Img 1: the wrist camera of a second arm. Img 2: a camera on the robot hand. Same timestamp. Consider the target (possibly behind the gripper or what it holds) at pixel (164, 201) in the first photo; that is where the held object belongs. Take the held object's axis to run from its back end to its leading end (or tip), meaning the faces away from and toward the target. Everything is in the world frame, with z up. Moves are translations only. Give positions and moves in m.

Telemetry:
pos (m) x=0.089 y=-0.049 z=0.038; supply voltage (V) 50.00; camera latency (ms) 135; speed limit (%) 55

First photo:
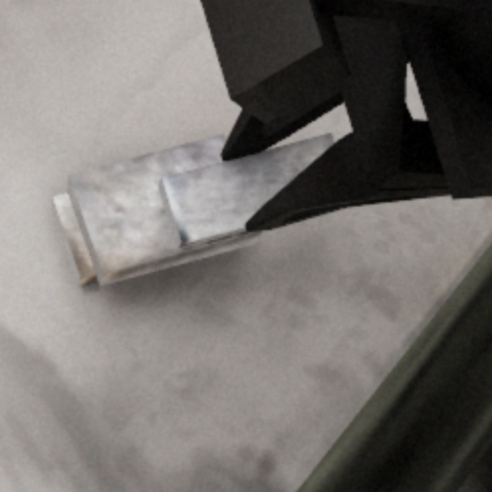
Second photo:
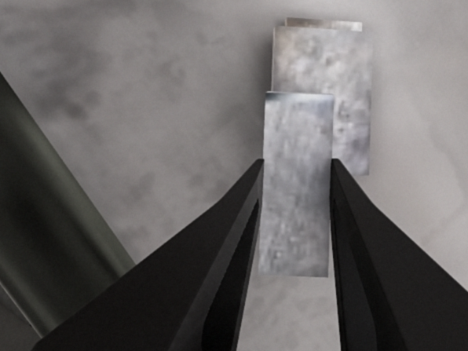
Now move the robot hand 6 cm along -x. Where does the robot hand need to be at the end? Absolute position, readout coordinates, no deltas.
x=0.029 y=-0.049 z=0.038
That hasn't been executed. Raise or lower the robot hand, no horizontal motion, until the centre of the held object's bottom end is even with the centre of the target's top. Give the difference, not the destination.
x=0.000 y=0.000 z=-0.011
